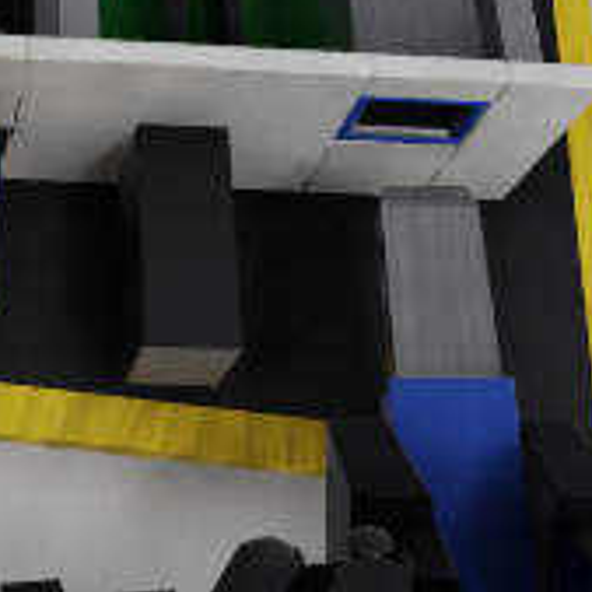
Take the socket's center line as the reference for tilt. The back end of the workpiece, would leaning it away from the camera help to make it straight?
No

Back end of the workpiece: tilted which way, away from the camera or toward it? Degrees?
Away from the camera, 3°

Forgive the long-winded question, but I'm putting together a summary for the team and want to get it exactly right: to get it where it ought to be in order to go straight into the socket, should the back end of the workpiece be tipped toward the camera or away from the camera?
Toward
